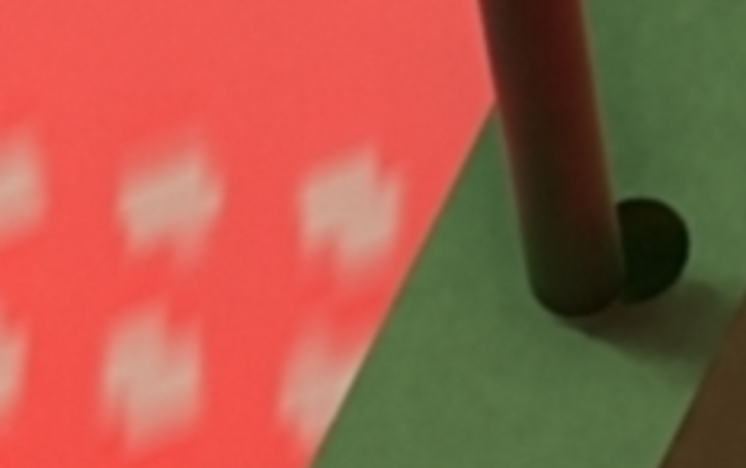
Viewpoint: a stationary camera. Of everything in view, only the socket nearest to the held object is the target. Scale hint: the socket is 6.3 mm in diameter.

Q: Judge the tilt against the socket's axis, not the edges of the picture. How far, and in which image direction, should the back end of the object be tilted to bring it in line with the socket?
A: 12° to the left
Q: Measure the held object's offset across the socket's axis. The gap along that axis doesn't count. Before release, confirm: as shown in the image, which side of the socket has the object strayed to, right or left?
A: Left
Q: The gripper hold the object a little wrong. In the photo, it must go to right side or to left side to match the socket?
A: Right side
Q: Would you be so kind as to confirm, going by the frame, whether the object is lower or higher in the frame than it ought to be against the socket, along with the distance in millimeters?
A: Lower, 1.3 mm
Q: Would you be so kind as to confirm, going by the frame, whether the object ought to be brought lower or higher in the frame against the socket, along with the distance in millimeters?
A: Higher, 1.3 mm
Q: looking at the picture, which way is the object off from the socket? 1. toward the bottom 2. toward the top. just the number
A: 1
